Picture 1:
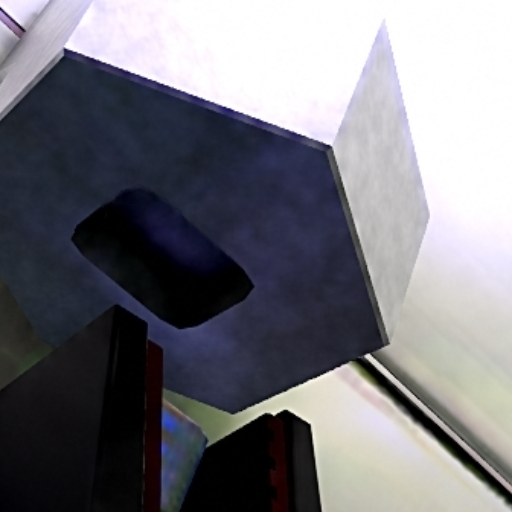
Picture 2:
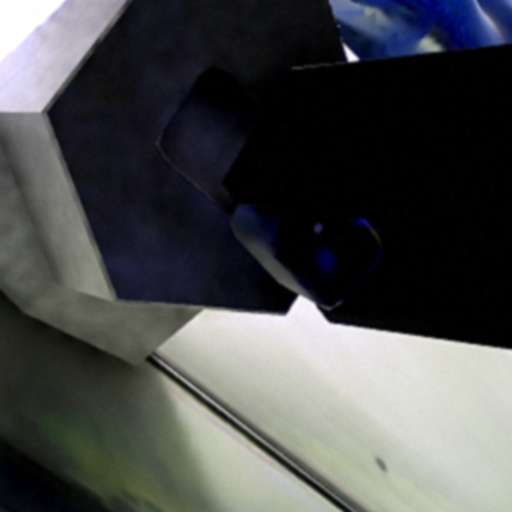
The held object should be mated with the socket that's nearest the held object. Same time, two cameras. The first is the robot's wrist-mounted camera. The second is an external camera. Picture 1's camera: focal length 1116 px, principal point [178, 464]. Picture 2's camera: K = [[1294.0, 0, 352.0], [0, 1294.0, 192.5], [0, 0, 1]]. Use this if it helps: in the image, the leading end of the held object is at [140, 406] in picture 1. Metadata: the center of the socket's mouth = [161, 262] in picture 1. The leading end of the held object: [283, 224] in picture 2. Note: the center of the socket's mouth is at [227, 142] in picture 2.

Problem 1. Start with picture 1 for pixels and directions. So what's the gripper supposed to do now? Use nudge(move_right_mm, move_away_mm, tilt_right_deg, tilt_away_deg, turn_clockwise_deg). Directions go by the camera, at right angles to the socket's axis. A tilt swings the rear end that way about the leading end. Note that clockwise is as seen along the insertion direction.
nudge(-5.4, -10.9, 0, -9, -5)
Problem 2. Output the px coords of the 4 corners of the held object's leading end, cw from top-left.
[63, 378], [122, 361], [219, 435], [156, 445]
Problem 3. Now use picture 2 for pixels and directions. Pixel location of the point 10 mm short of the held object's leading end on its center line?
[316, 240]
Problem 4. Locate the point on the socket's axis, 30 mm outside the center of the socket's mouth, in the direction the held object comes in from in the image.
[331, 147]
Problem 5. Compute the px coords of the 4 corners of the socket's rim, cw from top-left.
[212, 56], [301, 140], [242, 226], [147, 145]
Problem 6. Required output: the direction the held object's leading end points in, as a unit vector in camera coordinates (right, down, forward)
[-0.52, -0.21, 0.83]
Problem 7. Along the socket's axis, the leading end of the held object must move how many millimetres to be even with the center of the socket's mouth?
14 mm
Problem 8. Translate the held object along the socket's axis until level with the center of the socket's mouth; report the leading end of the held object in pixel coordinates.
[239, 218]
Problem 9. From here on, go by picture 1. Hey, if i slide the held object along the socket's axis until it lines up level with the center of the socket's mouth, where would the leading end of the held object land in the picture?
[176, 328]
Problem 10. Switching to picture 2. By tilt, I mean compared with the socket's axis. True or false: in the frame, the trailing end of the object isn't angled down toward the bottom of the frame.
False
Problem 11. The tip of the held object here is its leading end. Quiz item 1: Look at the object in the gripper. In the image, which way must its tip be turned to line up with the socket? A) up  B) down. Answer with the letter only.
B
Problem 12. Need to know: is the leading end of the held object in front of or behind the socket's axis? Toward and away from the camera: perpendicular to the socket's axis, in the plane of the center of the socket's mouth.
behind
